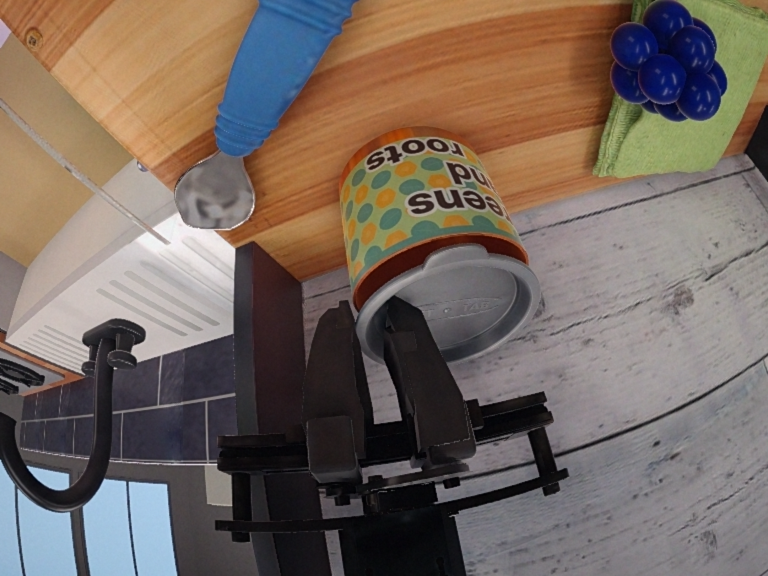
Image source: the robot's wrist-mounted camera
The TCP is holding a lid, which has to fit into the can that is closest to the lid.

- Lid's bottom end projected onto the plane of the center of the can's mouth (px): (443, 295)
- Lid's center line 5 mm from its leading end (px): (450, 321)
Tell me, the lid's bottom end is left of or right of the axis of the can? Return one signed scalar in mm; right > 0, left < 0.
-0.5
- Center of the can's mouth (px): (443, 290)
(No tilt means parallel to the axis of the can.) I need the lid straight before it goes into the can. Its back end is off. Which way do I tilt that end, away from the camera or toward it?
Away from the camera.
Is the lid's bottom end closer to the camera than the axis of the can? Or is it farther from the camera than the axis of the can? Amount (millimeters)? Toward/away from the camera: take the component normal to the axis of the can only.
3.8 mm farther
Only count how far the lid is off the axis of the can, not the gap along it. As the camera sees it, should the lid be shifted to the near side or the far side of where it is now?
the near side
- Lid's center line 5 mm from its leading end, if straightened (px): (450, 322)
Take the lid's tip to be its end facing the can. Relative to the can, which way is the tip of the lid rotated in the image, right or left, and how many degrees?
Left, 2 degrees
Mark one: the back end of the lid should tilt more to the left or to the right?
left
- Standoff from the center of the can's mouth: 5.7 mm
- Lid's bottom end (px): (446, 309)
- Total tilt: 10 degrees
